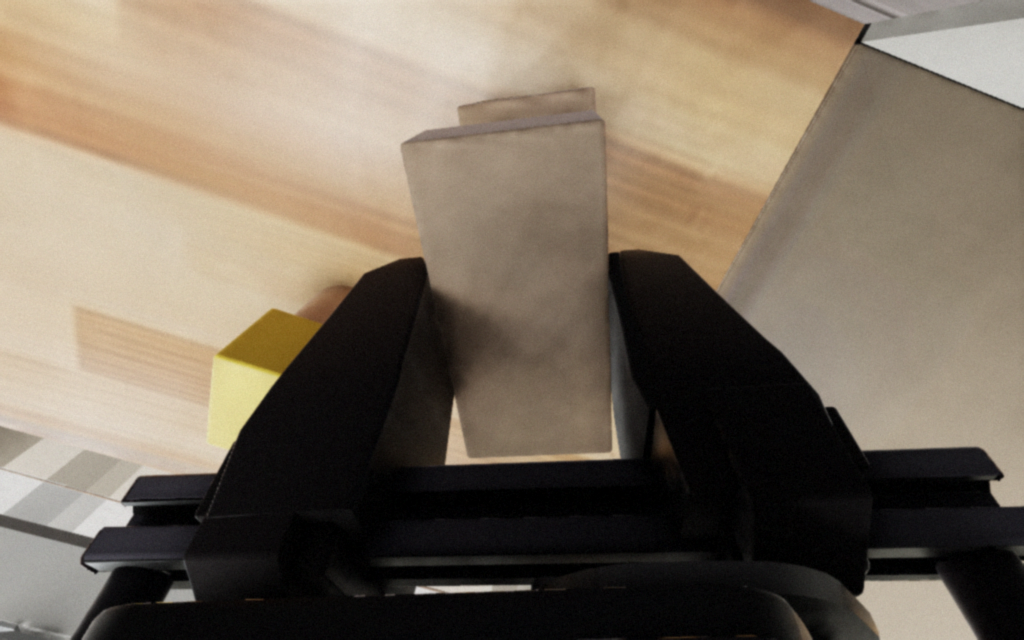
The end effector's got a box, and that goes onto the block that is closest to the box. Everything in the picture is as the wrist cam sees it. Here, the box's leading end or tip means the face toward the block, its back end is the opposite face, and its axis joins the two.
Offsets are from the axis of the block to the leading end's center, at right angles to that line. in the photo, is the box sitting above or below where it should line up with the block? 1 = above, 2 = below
2

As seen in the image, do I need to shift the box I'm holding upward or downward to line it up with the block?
upward

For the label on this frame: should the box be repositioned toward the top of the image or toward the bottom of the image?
Top

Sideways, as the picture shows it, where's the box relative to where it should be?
Too far left

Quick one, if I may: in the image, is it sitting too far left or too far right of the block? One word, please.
left

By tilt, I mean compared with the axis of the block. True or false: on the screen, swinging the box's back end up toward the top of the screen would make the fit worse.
False
